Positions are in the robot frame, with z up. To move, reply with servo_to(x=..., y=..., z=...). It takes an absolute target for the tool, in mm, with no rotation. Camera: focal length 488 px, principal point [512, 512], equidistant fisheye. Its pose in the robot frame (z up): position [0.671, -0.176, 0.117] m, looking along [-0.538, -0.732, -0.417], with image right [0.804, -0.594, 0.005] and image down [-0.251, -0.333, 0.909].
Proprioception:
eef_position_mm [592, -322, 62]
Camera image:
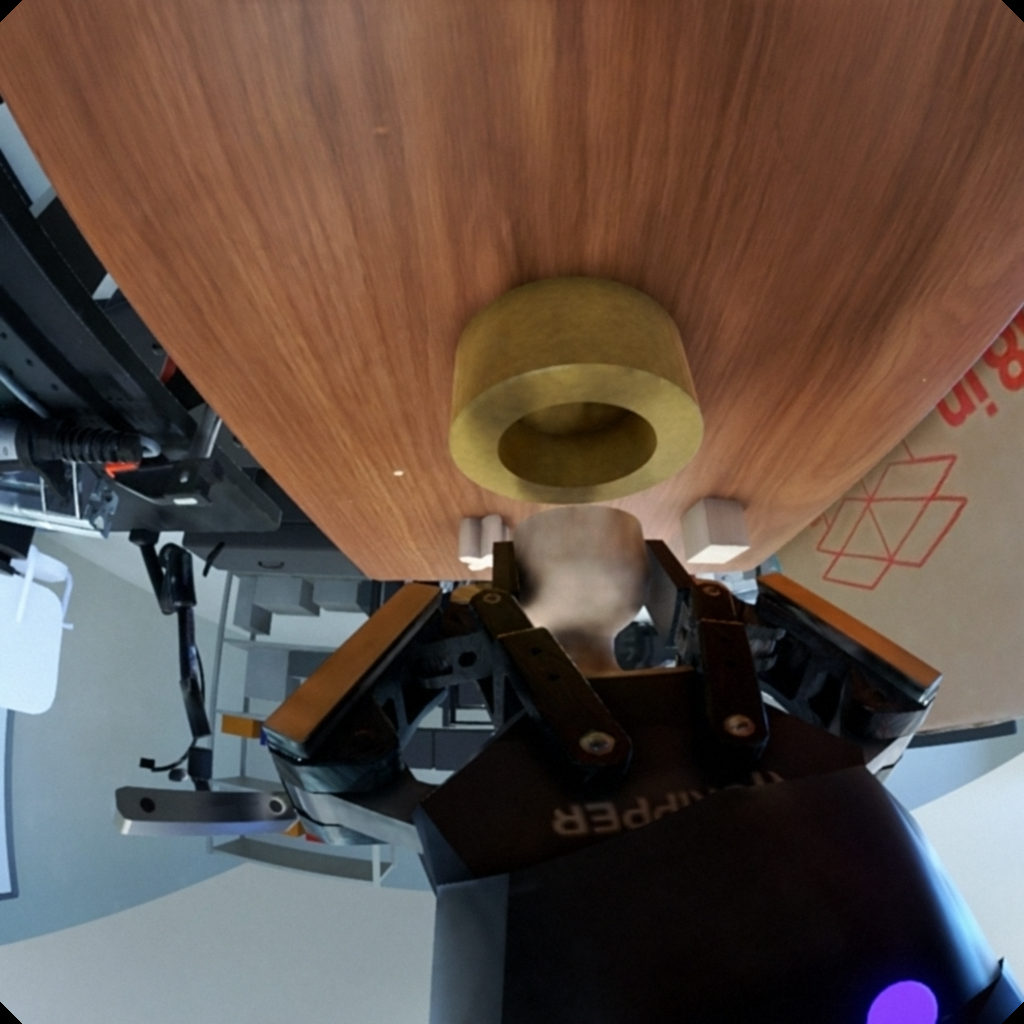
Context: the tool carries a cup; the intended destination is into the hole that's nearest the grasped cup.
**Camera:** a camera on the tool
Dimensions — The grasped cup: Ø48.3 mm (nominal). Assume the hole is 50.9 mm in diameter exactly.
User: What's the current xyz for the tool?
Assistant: [592, -322, 62]
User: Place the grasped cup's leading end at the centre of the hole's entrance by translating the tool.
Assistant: servo_to(x=607, y=-299, z=45)
